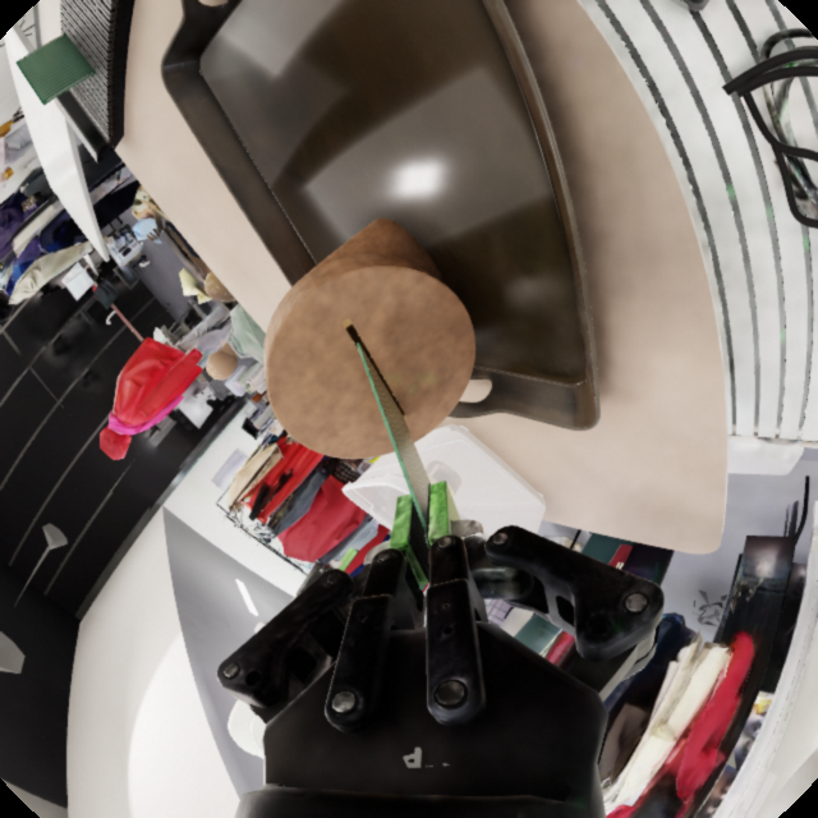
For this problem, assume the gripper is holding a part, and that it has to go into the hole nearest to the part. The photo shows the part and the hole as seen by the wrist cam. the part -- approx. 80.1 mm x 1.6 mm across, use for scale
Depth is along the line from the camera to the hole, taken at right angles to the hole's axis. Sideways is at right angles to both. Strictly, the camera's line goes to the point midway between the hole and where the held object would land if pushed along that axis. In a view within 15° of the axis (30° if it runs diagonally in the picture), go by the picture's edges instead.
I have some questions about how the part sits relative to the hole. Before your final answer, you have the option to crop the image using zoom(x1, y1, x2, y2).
zoom(250, 310, 510, 570)
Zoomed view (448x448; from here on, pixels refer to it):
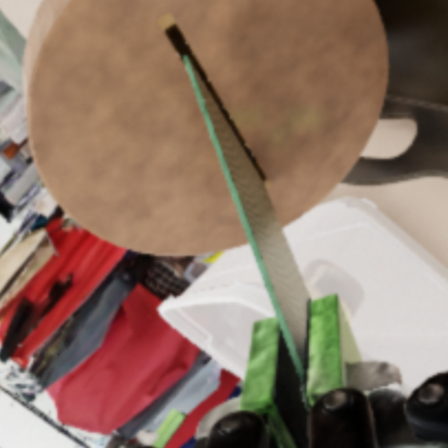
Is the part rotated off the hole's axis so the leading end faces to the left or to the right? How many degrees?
7° right
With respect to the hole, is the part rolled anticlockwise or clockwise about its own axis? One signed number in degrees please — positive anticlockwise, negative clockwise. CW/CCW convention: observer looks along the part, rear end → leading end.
-1
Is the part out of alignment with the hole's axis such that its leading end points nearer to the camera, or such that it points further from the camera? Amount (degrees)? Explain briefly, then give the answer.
If it were straight, the part would be seen about 36° from end-on
It's seen about 47° from end-on
Its rear end leans 47 - 36 = 11° further from the camera, so its leading end points nearer to the camera
Answer: 11° nearer
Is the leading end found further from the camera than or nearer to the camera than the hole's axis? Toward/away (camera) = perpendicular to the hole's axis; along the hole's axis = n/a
Further
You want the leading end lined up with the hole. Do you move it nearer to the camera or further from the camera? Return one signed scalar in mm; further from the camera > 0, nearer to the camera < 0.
-3.0
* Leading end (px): [227, 127]
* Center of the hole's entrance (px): [220, 111]
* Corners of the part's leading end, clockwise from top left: [182, 56], [186, 54], [263, 182], [260, 184]
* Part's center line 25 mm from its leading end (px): [246, 175]
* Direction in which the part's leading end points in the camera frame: [-0.31, -0.72, 0.62]
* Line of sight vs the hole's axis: 35°
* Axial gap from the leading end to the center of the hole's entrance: 7.0 mm
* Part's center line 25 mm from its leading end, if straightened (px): [249, 164]
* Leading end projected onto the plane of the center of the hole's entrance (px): [222, 117]
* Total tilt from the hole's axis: 12°
